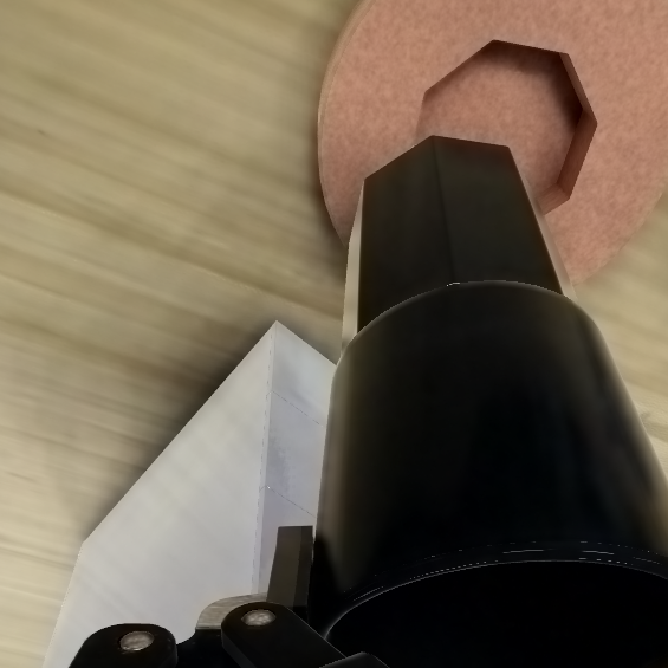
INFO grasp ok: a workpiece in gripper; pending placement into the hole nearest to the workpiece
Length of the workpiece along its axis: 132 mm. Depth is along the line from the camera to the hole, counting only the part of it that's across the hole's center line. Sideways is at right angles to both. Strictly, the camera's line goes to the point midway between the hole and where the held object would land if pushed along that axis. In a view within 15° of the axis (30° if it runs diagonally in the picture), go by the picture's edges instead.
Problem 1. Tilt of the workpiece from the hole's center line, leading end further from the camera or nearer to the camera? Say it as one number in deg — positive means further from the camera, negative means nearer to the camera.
-13.4

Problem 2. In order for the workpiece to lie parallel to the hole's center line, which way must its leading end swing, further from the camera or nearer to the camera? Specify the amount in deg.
further, 13.4°

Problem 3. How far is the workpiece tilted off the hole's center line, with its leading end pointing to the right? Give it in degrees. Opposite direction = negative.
8.6

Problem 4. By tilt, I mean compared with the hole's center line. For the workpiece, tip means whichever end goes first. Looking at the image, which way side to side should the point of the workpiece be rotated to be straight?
Left

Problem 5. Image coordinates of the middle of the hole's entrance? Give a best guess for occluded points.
(500, 148)

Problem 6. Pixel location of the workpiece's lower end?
(441, 223)

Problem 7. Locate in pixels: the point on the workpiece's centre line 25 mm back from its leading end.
(450, 282)

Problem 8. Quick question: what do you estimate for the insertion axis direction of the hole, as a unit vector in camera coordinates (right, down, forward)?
[0.00, -0.67, 0.74]

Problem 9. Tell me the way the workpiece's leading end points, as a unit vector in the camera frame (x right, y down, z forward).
[0.00, -0.85, 0.53]

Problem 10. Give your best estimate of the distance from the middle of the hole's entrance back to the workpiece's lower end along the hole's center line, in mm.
44.5 mm

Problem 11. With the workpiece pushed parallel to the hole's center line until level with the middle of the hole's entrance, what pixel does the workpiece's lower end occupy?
(424, 173)

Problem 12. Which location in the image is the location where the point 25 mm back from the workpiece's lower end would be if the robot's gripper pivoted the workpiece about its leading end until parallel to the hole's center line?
(453, 258)
